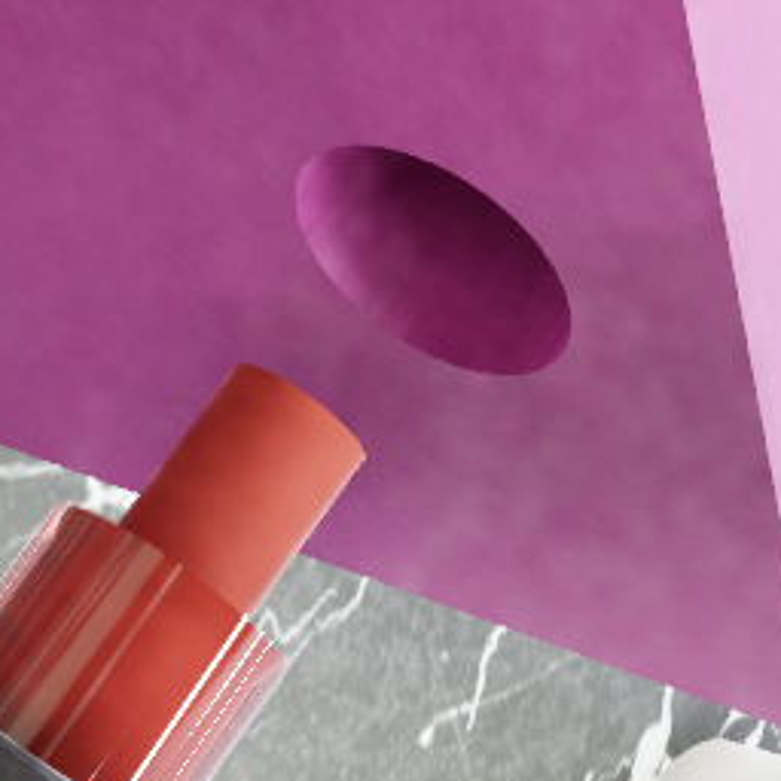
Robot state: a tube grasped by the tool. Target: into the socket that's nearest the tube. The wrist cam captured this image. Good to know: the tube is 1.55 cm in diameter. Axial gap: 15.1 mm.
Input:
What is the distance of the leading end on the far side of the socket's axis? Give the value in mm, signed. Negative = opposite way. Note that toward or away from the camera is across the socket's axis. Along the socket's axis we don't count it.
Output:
-3

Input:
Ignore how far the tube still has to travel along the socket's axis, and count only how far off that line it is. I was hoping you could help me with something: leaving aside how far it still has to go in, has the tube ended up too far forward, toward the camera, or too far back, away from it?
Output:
forward

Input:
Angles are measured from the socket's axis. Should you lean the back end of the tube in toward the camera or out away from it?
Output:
toward

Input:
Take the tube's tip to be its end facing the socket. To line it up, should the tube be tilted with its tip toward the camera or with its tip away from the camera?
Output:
Tilt it 13° with its tip away from the camera.

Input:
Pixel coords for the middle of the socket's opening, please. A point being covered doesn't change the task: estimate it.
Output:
(430, 264)

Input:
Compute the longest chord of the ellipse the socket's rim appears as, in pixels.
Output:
317 px

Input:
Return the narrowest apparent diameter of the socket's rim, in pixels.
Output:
168 px

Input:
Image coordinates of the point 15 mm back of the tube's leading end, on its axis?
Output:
(142, 628)

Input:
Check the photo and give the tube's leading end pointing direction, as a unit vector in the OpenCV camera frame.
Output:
[0.57, -0.78, 0.26]

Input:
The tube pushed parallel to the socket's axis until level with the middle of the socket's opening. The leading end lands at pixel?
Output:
(433, 229)
